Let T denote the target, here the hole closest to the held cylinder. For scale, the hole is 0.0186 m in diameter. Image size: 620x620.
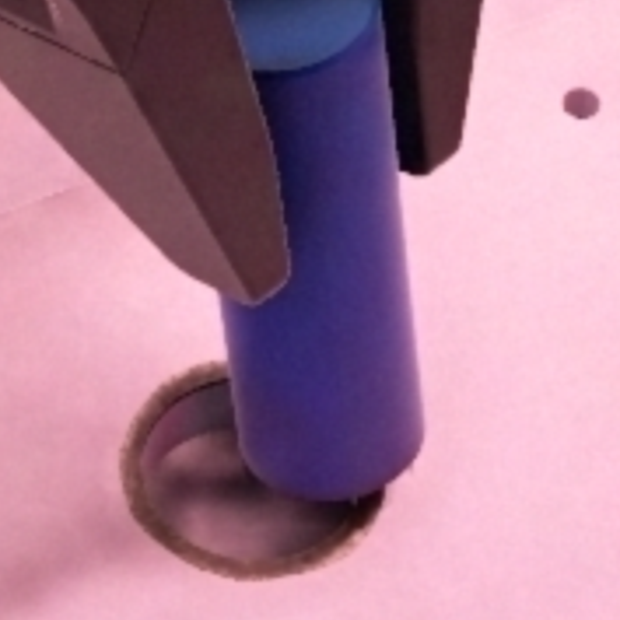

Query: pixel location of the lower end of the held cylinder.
[332, 435]
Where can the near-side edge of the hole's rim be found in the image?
[239, 561]
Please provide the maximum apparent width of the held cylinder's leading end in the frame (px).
187 px
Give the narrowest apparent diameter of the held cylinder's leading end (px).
136 px
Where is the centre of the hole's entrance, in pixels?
[251, 467]
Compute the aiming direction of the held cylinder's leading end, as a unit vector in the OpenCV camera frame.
[0.14, 0.70, 0.70]
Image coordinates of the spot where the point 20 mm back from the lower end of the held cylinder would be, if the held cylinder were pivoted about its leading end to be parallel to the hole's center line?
[351, 298]
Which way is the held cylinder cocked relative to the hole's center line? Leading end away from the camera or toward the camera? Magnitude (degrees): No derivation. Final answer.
Toward, 8 deg
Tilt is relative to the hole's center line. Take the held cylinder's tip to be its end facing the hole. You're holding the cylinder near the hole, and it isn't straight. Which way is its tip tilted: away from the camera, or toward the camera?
toward
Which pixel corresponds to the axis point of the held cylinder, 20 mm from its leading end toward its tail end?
[311, 269]
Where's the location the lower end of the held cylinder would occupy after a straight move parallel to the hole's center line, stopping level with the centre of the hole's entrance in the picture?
[329, 456]
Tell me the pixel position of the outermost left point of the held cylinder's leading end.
[240, 434]
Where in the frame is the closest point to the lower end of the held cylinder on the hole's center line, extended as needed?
[254, 446]
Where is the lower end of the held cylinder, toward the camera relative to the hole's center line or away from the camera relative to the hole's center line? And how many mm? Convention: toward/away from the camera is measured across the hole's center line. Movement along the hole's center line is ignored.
Away, 2.1 mm
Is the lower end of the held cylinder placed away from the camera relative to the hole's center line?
Yes
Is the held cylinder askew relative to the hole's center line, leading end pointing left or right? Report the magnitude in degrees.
Right, 10 deg
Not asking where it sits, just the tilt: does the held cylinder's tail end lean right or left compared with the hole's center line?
Left
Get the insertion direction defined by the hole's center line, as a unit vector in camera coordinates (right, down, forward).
[-0.01, 0.58, 0.81]
